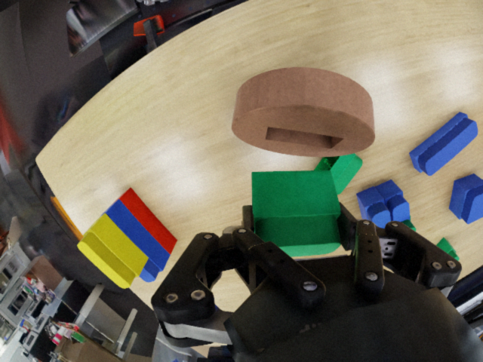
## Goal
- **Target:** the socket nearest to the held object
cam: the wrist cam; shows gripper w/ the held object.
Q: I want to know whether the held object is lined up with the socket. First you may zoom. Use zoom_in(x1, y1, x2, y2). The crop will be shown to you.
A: zoom_in(190, 70, 400, 280)
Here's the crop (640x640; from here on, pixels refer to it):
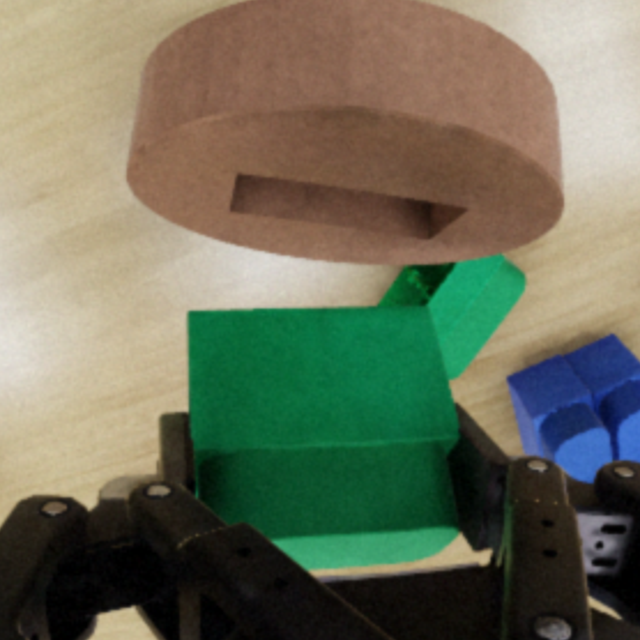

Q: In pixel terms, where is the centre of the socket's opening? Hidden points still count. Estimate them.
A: [343, 209]

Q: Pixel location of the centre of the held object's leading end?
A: [304, 341]

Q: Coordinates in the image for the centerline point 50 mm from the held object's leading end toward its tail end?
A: [326, 520]

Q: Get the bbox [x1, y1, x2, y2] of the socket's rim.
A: [228, 173, 470, 240]

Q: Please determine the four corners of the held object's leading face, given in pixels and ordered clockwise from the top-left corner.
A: [186, 309], [430, 304], [400, 368], [187, 375]

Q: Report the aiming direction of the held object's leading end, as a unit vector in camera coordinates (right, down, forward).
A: [0.00, -0.83, 0.56]

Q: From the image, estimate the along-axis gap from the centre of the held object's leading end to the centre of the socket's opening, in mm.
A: 41.2 mm

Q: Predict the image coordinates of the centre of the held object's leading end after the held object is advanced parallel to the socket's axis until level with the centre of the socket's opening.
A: [316, 196]

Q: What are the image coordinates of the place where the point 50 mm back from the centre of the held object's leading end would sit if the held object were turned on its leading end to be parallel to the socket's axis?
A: [282, 528]

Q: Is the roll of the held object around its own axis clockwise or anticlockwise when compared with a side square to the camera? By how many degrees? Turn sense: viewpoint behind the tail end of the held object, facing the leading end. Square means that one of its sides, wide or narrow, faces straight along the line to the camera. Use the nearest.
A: Clockwise, 12.3°

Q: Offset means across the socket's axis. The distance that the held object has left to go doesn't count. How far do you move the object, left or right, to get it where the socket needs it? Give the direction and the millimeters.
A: 8.0 mm right

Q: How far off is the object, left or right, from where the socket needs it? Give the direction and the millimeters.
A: 8.0 mm left

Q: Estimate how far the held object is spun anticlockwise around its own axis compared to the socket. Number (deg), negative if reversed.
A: 2.1

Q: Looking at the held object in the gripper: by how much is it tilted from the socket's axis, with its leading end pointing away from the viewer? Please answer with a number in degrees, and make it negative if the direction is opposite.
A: 25.9

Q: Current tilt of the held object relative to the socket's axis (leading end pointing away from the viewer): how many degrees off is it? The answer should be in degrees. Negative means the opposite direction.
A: 25.9

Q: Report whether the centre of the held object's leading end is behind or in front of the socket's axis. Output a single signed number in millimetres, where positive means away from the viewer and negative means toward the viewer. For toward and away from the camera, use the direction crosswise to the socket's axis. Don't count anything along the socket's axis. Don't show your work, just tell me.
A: -8.7

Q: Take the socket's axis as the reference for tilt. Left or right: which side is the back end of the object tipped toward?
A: Right

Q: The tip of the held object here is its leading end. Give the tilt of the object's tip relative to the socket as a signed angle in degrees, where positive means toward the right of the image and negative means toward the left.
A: -12.3°
